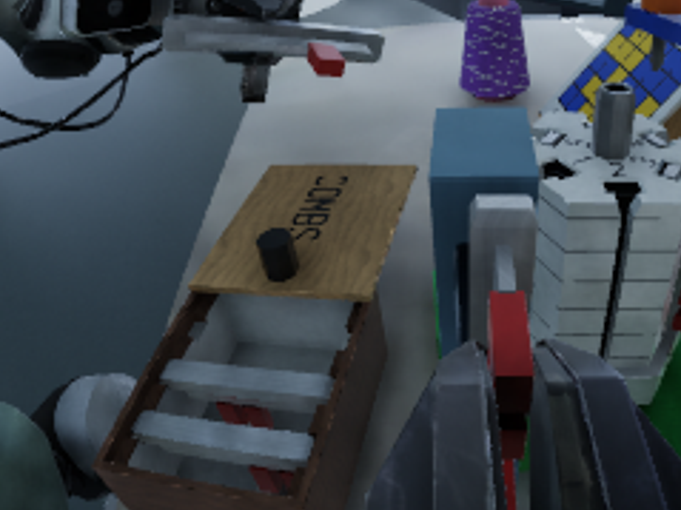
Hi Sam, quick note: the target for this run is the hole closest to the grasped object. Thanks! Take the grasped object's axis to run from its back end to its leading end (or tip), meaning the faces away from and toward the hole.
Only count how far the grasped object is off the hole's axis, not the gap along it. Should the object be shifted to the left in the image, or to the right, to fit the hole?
It should be shifted to the left.

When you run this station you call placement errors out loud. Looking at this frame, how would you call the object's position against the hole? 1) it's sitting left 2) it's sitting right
2

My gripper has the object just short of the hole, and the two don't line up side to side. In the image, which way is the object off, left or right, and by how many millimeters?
Right, 3.2 mm

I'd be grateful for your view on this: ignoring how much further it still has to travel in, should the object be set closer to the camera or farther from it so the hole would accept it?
farther
